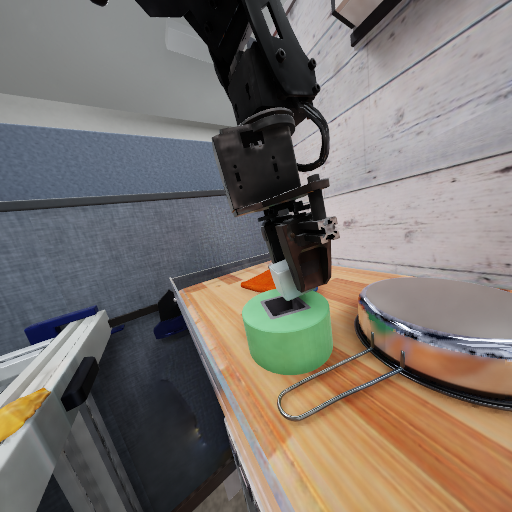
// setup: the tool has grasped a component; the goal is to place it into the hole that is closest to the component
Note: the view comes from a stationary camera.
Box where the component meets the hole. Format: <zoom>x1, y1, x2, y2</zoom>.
<zoom>240, 220, 360, 340</zoom>
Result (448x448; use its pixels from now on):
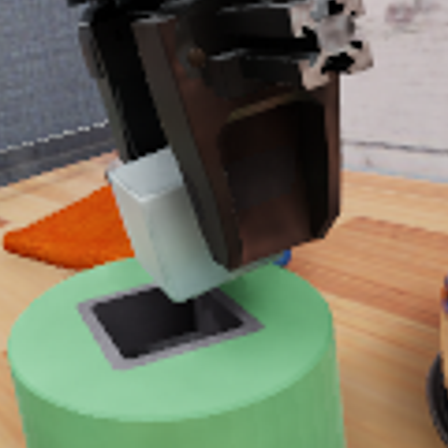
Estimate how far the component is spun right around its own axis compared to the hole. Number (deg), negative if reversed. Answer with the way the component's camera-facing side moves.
-2
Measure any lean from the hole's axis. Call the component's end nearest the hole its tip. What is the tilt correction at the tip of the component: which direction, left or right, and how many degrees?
Left, 9°
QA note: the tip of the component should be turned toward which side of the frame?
Left
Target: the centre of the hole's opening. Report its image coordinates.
(162, 314)
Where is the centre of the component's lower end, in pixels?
(206, 260)
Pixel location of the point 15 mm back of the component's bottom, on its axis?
(186, 197)
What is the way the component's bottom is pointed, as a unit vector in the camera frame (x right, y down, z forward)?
[0.33, 0.92, 0.23]
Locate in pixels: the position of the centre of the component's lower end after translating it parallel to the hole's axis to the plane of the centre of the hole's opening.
(212, 305)
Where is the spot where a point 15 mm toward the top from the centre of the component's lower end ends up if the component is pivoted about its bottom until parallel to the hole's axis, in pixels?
(197, 194)
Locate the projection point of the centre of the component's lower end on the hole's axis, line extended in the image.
(155, 269)
